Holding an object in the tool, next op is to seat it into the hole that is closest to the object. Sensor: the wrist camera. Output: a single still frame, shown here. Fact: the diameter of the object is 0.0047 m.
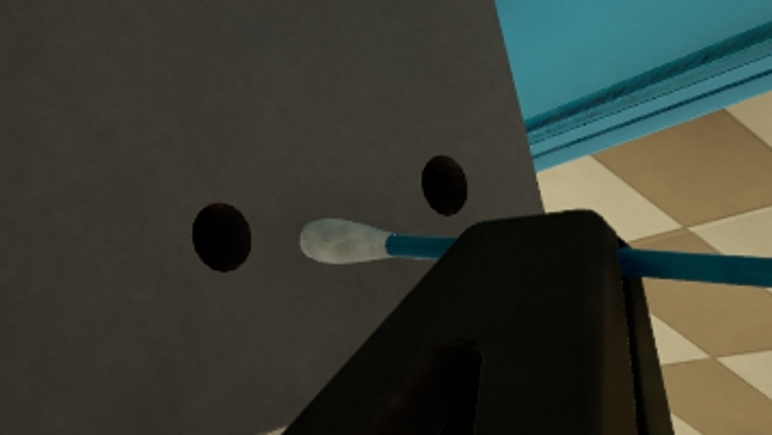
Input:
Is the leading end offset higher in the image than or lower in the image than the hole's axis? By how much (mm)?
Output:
2.5 mm lower
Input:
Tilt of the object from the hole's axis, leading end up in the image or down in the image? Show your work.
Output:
Leading end at [306, 239]
50 mm back along its center line: [694, 267]
If it were straight, that would be at [682, 154]
The difference has a component of 112.7 px down in the image
At about 12.76 px/mm, that's 112.7 / 12.76 = 8.8 mm
Its tail end leans asin(8.8 / 50) = 10° that way, so its leading end points up in the image
Final answer: Up
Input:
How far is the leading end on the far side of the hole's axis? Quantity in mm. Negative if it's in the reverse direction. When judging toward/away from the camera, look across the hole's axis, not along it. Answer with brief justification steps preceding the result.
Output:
Leading end at [306, 239], hole at [222, 237]
Gap along the axis ≈ 26.8 mm
Pushed straight in, it lands at [181, 267]
Its miss has a component of 46.2 px closer to the camera
Scale that way ≈ 6.57 px/mm
Offset = 46.2 / 6.57 = 7.0 mm
Final answer: -7.0
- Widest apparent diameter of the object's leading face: 37 px
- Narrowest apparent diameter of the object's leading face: 29 px
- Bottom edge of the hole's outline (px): [230, 271]
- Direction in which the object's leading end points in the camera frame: [-0.58, -0.04, 0.81]
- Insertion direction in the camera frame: [-0.56, 0.14, 0.81]
